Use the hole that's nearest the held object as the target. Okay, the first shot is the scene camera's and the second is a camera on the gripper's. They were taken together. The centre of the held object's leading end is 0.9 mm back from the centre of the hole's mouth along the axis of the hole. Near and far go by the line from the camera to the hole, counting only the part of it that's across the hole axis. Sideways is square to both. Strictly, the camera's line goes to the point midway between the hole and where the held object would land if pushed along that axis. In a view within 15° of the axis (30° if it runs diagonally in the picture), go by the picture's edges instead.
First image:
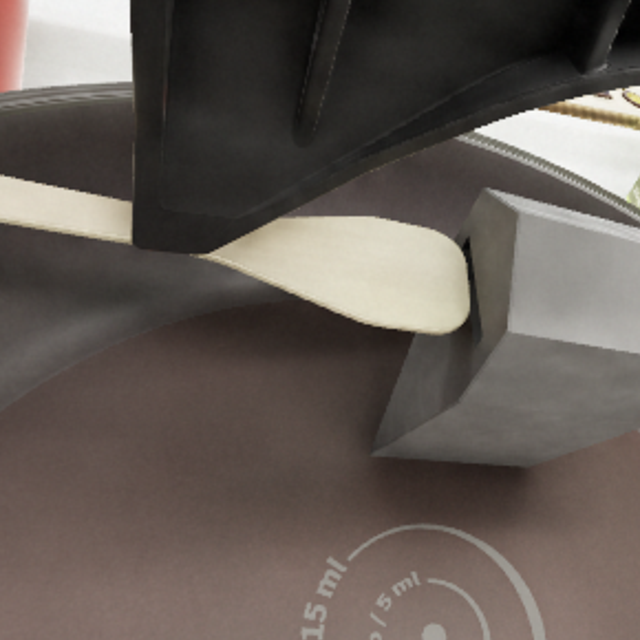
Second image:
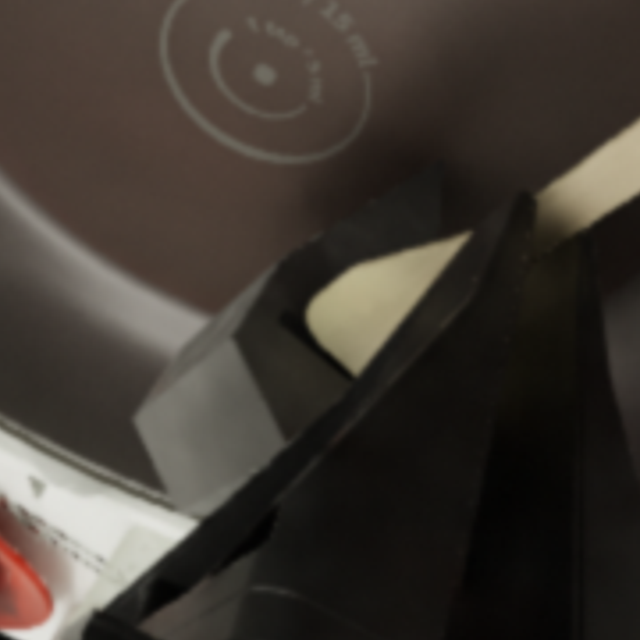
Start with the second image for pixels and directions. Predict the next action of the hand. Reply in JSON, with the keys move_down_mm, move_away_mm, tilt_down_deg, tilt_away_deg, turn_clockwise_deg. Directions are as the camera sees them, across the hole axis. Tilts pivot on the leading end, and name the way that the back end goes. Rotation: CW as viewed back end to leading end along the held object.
{"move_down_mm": -0.7, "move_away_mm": -0.4, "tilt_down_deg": 1, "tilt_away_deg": 0, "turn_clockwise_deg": -4}
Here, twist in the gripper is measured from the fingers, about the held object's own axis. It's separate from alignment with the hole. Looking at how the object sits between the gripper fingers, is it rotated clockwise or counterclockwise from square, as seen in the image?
Clockwise
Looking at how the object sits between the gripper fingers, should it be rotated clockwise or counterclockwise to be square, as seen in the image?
Counterclockwise
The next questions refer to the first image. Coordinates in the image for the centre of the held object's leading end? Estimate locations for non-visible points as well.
(467, 285)
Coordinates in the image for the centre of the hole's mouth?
(471, 288)
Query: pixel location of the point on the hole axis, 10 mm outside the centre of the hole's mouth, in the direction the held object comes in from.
(429, 280)
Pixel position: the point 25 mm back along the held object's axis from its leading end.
(357, 265)
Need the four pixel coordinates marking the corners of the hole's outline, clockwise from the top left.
(468, 234), (482, 337), (474, 349), (461, 247)
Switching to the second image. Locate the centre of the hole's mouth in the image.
(336, 359)
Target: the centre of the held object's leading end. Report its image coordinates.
(341, 359)
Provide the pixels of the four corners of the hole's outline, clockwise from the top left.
(285, 307), (393, 395), (386, 410), (276, 321)
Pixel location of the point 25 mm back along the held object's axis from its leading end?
(412, 311)
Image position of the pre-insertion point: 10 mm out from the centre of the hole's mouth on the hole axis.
(362, 341)
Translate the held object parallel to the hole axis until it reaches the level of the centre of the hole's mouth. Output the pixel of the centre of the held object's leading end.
(339, 361)
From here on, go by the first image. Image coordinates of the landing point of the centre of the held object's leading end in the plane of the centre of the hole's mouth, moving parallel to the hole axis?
(470, 286)
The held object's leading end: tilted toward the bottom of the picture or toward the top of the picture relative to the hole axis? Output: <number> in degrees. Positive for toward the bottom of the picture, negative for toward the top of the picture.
-1
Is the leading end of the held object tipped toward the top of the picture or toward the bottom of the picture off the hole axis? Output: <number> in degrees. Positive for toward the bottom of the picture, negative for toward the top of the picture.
-1
